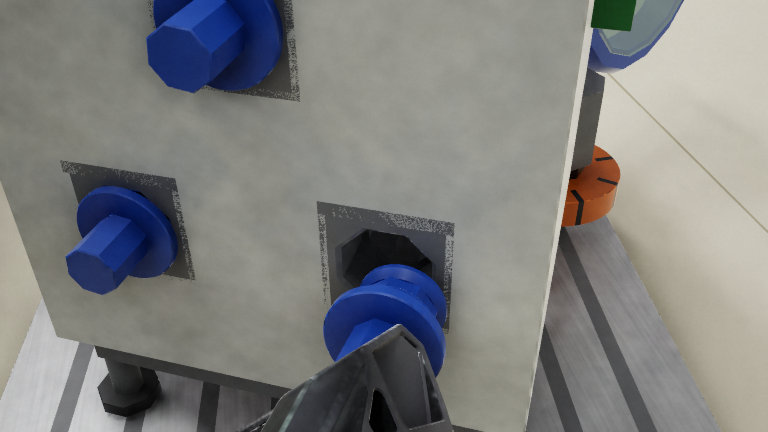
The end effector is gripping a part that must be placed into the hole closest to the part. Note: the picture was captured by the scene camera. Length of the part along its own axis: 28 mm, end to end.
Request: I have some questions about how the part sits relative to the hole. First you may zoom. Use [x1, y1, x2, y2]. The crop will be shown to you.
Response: [270, 180, 510, 420]
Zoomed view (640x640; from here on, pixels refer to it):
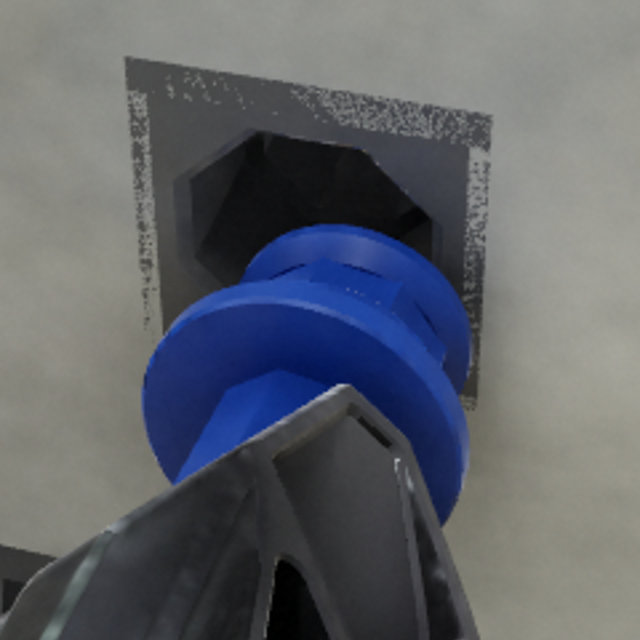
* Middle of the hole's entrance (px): [307, 247]
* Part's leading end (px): [361, 313]
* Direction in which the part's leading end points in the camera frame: [0.30, -0.47, 0.83]
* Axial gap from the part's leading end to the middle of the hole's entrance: 2.5 mm
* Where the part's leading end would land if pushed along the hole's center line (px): [369, 292]

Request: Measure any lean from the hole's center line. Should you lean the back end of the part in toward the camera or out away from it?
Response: away

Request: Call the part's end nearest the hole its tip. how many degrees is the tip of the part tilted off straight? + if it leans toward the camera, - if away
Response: -5°

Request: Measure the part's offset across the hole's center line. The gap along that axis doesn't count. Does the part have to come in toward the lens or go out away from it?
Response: in

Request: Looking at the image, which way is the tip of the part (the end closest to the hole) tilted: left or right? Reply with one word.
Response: right

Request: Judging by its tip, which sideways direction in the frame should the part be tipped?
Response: Left
